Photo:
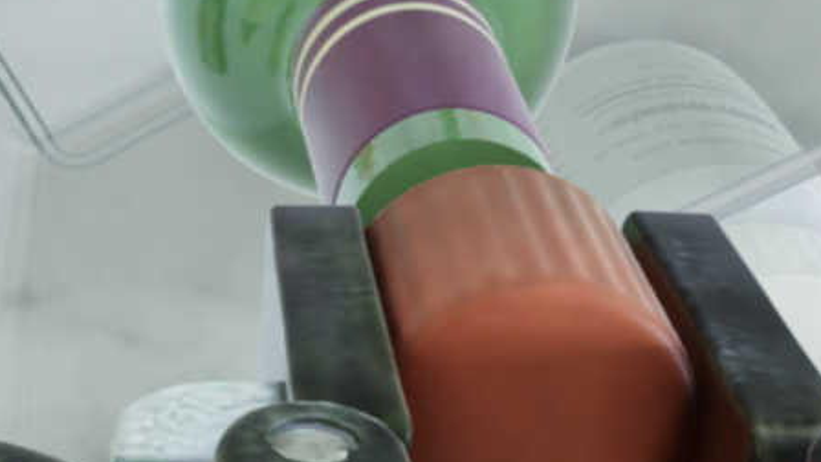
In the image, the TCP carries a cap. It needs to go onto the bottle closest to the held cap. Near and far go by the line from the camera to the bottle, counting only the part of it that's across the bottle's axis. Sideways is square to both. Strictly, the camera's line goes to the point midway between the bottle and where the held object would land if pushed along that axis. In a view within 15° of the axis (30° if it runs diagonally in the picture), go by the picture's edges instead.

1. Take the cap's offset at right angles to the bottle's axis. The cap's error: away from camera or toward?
Toward the camera.

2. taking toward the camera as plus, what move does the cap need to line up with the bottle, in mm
-4.2 mm

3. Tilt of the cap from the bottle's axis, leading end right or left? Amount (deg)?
0.0°

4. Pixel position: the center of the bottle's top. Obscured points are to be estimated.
[458, 247]

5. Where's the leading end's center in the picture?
[485, 303]

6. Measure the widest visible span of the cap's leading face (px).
305 px

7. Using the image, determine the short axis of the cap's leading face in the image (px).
267 px

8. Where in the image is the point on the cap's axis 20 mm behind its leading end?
[529, 425]

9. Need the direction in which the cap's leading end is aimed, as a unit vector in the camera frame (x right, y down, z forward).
[-0.01, -0.44, 0.90]

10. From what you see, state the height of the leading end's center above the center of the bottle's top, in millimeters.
20.4 mm

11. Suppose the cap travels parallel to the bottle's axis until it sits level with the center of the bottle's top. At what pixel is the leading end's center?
[449, 205]
